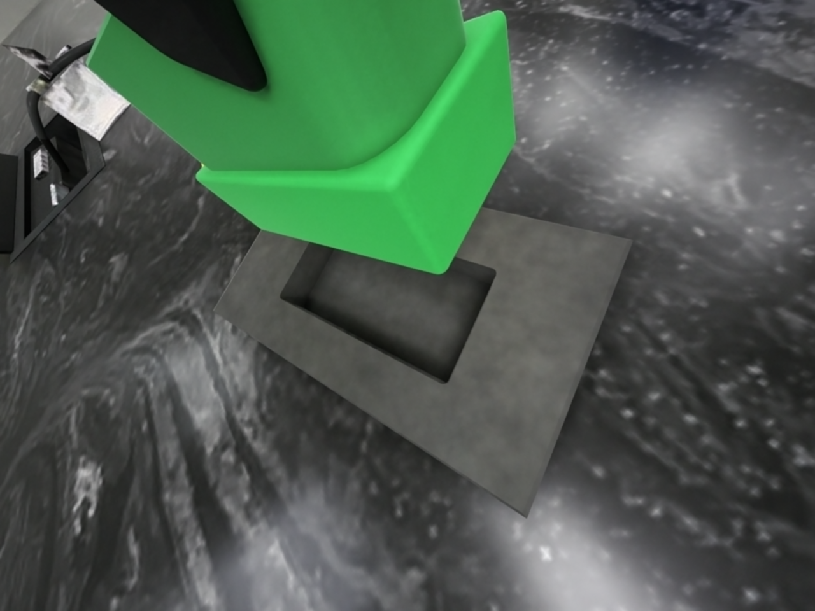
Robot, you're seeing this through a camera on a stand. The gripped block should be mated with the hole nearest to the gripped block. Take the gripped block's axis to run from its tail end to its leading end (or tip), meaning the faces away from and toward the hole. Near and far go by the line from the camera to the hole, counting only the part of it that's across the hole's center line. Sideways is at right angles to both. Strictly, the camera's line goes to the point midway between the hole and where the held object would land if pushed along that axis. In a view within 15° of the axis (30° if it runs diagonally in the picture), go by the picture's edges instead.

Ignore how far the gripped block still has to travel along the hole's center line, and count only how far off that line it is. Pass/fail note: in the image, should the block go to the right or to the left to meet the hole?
To the left
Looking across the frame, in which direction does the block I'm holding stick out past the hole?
To the right.
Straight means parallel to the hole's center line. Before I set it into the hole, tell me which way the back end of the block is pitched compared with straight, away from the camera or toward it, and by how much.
Away from the camera by 12°
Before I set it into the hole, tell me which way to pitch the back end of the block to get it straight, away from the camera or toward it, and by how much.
Toward the camera by 12°
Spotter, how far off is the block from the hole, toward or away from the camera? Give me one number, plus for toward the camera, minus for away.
-6.2 mm
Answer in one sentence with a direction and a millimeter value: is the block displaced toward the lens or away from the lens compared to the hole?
It is displaced 6.2 mm away from the lens.
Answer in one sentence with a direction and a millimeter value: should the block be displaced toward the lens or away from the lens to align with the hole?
It should be displaced 6.2 mm toward the lens.
